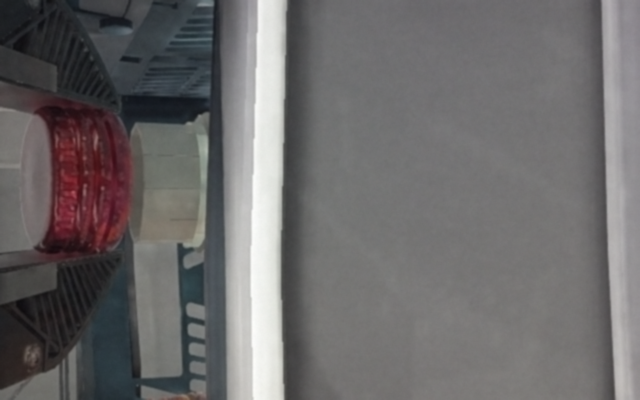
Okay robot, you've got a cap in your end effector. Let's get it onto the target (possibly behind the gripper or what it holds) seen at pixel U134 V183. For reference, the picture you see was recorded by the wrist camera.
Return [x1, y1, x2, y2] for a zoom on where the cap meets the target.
[0, 40, 240, 280]
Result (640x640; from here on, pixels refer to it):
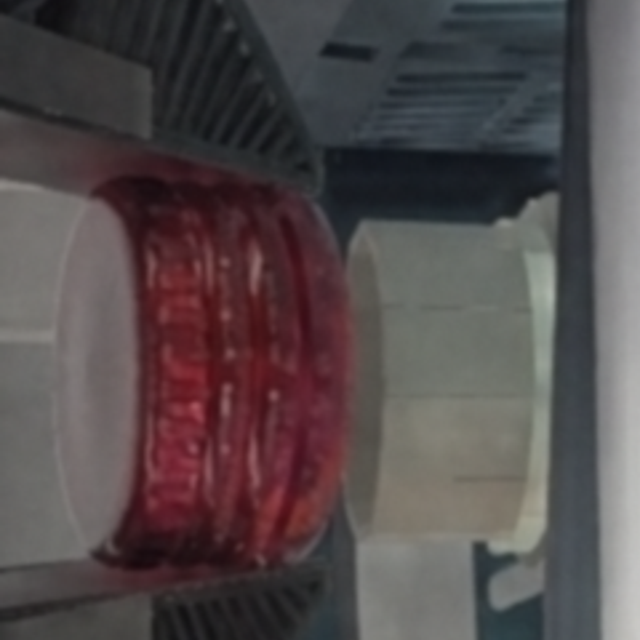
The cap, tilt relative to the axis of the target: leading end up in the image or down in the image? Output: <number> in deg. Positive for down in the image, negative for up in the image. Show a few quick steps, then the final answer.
Leading end at (292, 377)
10 mm back along its center line: (190, 375)
If it were straight, that would be at (186, 376)
The difference has a component of 0.9 px up in the image
At about 10.2 px/mm, that's 0.9 / 10.2 = 0.1 mm
Its rear end leans asin(0.1 / 10) = 1° that way, so its leading end points down in the image
Answer: 1
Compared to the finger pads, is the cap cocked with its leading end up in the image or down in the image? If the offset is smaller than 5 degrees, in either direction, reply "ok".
ok
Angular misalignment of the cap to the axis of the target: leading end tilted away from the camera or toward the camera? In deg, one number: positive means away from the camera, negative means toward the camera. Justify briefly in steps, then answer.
If it were straight, the cap would be seen about 83° from end-on
It's seen about 71° from end-on
Its rear end leans 83 - 71 = 12° toward the camera, so its leading end points away from the camera
Answer: 12
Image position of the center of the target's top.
(358, 383)
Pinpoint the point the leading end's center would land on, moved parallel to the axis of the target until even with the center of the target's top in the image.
(359, 378)
